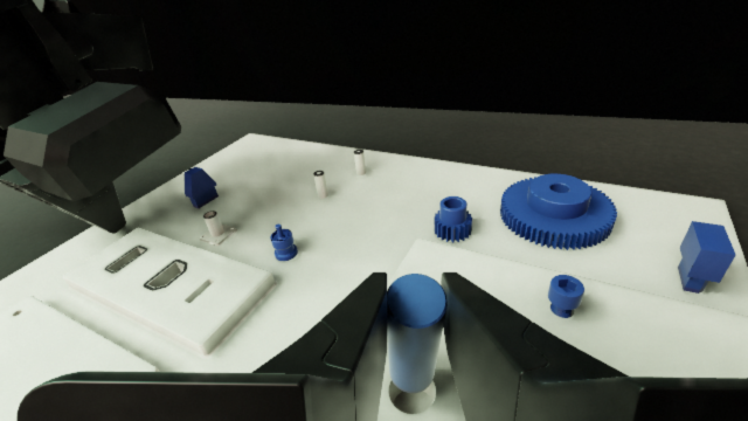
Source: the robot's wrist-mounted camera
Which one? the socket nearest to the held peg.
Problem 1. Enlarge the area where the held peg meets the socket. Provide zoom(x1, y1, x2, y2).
zoom(260, 180, 490, 410)
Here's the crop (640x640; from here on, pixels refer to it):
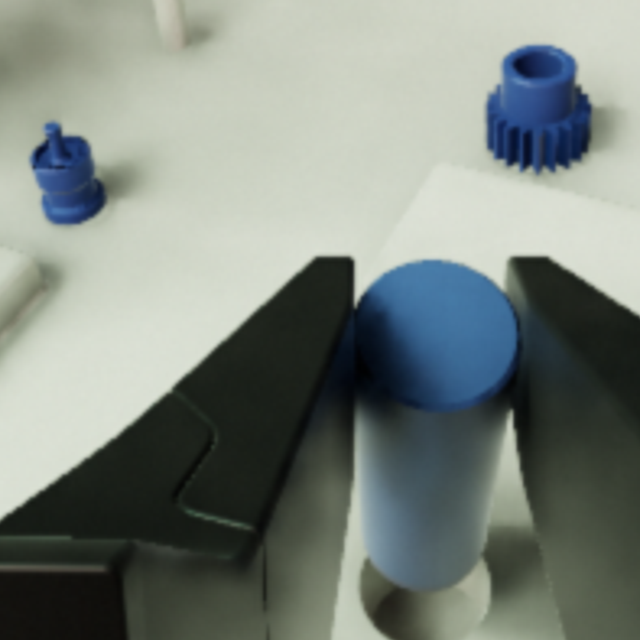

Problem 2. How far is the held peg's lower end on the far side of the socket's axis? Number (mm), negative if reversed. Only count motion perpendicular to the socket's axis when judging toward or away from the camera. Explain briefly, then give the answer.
Bottom at (423, 527), socket at (424, 583)
Gap along the axis ≈ 10.4 mm
Pushed straight in, it lands at (426, 572)
Its miss has a component of 10.8 px away from the camera
Scale that way ≈ 7.32 px/mm
Offset = 10.8 / 7.32 = 1.5 mm
Answer: 1.5

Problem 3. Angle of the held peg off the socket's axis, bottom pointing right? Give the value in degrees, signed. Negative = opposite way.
-3

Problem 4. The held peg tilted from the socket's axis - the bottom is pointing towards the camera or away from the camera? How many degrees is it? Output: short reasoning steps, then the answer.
If it were straight, the held peg would be seen about 32° from end-on
It's seen about 20° from end-on
Its top leans 32 - 20 = 12° towards the camera, so its bottom points away from the camera
Answer: away, 12 deg
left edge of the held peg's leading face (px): (360, 529)
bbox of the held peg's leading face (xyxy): [361, 466, 486, 592]
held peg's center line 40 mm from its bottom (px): (433, 375)
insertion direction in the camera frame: [0.10, 0.81, 0.57]
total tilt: 13 deg
